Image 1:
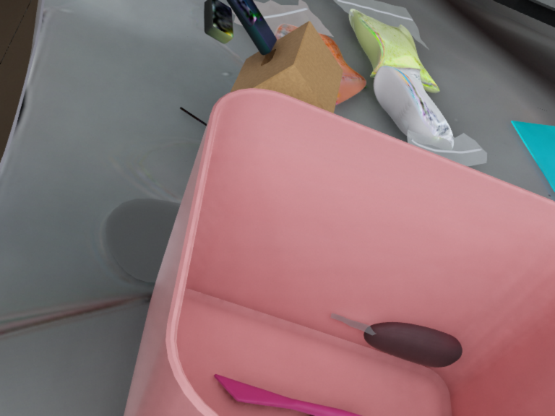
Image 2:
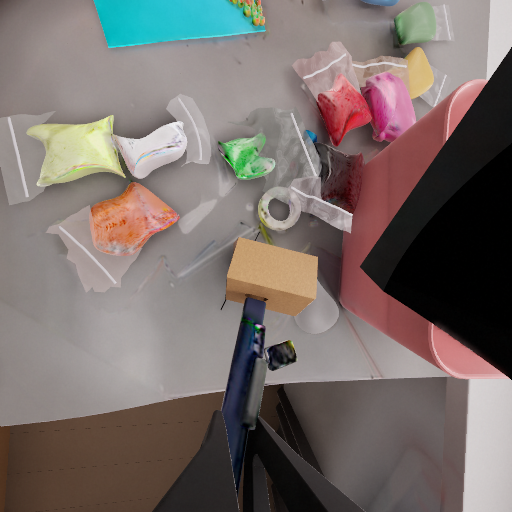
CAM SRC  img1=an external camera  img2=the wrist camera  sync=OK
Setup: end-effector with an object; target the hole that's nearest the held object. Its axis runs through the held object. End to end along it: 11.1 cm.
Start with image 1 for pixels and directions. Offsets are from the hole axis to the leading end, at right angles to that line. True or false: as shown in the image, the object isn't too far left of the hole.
True
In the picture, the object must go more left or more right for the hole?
More left
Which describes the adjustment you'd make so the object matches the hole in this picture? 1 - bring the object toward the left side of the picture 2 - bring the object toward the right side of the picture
1
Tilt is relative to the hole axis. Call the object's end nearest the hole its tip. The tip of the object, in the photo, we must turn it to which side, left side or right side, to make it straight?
right
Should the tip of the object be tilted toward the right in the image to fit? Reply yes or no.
yes
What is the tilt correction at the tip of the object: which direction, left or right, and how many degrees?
Right, 3°
